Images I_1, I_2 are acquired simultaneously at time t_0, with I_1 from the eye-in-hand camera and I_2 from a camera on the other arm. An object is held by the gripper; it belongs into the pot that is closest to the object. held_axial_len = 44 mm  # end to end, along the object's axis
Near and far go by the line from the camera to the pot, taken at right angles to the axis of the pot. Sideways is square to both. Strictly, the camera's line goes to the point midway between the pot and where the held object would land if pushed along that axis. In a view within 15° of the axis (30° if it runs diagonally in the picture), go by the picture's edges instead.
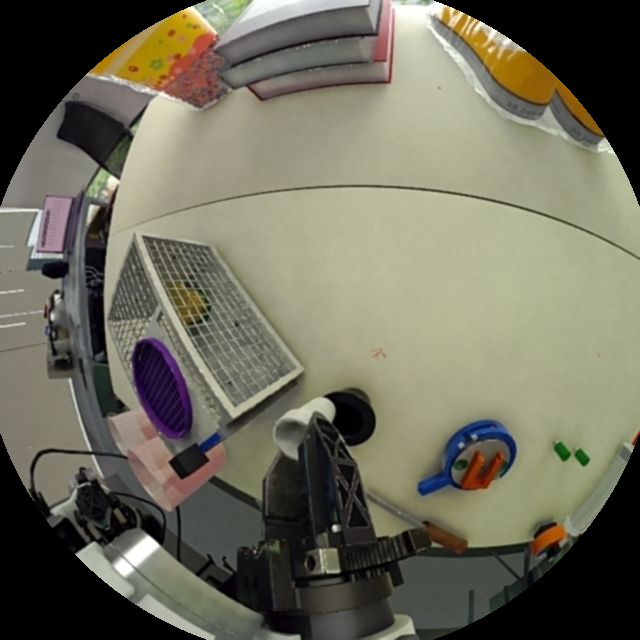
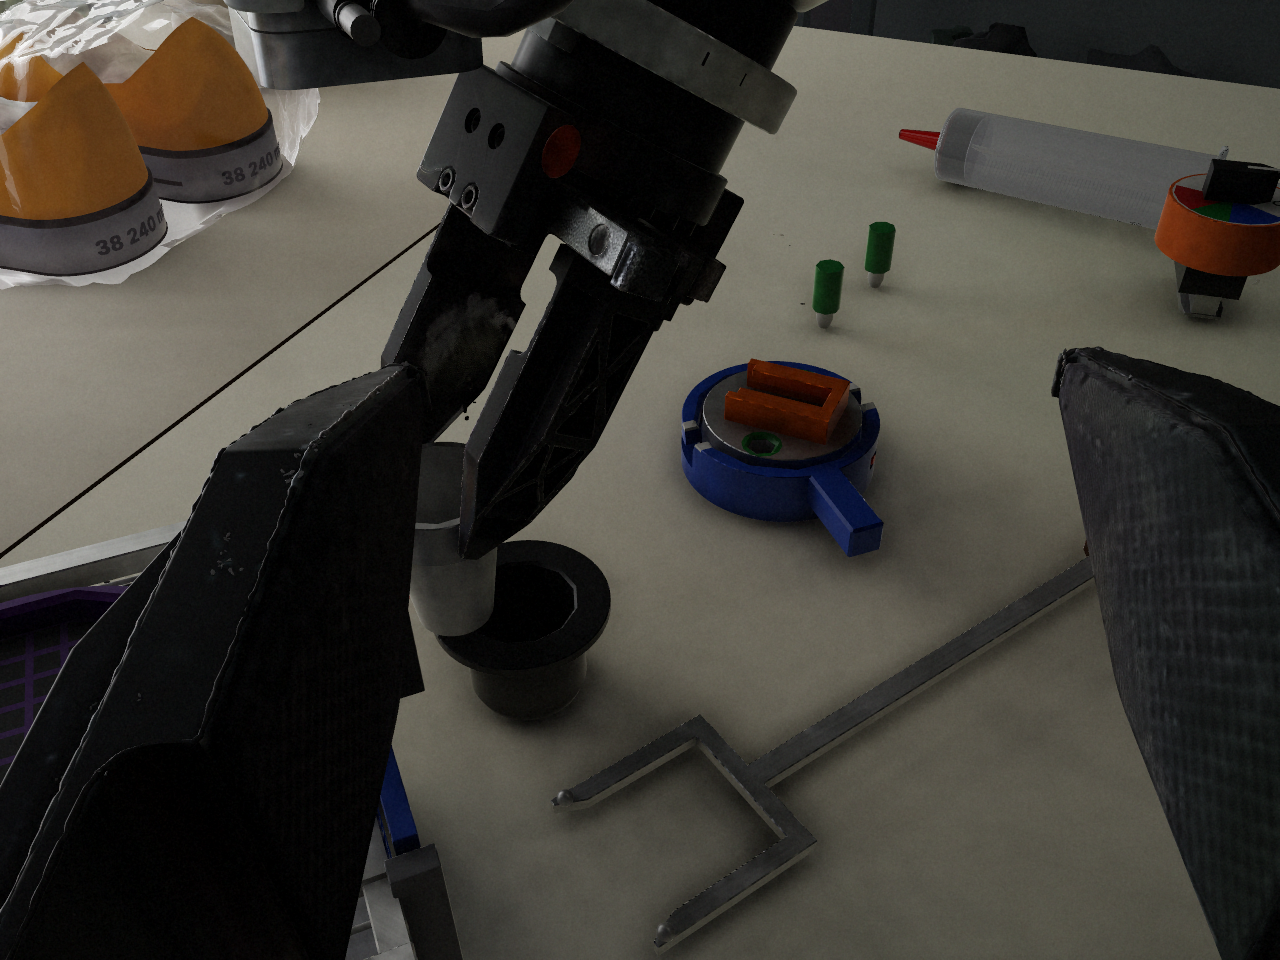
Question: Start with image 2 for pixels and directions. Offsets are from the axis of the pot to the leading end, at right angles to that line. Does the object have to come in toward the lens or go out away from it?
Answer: out
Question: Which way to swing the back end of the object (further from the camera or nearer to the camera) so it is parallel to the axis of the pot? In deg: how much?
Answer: Further, 1 degree
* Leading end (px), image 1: (322, 409)
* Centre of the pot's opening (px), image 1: (343, 421)
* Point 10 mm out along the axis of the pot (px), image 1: (339, 427)
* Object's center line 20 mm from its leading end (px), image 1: (312, 422)
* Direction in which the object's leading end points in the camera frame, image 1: [0.36, -0.12, 0.92]
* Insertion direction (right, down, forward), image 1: [0.35, -0.10, 0.93]
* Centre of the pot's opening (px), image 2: (520, 600)
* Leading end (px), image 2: (456, 608)
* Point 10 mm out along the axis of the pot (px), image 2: (517, 574)
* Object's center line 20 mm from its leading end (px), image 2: (447, 554)
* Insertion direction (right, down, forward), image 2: [0.02, 0.77, 0.64]
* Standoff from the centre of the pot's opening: 7 mm
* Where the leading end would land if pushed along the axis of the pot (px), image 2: (459, 626)
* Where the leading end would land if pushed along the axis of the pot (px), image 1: (325, 405)
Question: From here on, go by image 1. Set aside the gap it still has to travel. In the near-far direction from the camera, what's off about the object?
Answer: It's too near the camera.
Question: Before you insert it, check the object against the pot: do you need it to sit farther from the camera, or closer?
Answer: Farther
